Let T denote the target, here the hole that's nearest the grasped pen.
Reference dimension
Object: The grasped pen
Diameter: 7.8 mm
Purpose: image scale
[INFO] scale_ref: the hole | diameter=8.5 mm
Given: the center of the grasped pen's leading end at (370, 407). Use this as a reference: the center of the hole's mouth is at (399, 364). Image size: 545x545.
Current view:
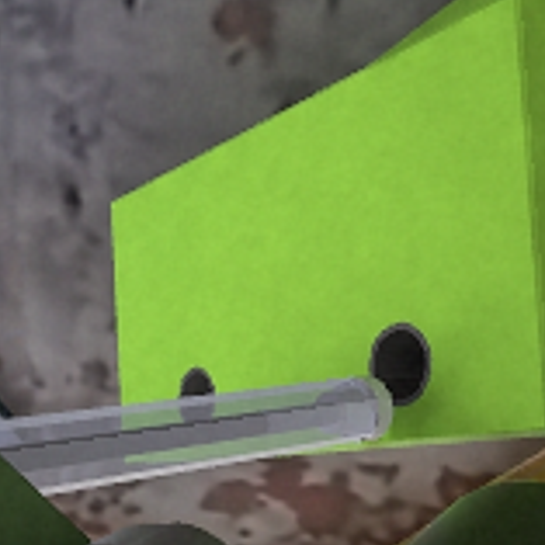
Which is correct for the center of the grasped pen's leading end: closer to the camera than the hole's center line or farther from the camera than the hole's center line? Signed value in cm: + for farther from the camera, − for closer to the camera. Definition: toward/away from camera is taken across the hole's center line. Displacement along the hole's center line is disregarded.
-0.04

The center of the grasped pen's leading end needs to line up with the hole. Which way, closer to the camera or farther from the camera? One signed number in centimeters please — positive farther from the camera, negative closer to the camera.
0.04

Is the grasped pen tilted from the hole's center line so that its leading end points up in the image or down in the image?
up

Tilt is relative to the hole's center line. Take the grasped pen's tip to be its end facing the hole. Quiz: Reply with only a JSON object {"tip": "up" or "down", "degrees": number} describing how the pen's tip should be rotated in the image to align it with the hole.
{"tip": "down", "degrees": 5}

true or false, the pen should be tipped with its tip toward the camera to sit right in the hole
true

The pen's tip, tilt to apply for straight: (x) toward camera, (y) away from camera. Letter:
x

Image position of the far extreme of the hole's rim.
(373, 365)

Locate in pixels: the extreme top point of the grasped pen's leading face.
(369, 374)

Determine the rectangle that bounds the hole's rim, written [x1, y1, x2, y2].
[373, 328, 426, 400]

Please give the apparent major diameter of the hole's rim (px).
72

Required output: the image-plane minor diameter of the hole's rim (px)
52

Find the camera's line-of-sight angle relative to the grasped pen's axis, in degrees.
41

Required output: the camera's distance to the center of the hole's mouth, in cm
13.3 cm

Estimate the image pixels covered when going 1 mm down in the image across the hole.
8.2

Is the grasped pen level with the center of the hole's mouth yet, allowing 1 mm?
no

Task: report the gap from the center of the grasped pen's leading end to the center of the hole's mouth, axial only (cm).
0.49

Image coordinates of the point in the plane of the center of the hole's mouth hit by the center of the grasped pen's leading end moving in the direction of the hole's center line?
(401, 407)

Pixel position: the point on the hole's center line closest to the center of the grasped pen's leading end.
(368, 364)

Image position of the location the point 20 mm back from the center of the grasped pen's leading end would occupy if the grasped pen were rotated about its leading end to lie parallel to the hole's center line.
(234, 408)

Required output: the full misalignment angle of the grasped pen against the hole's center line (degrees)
8
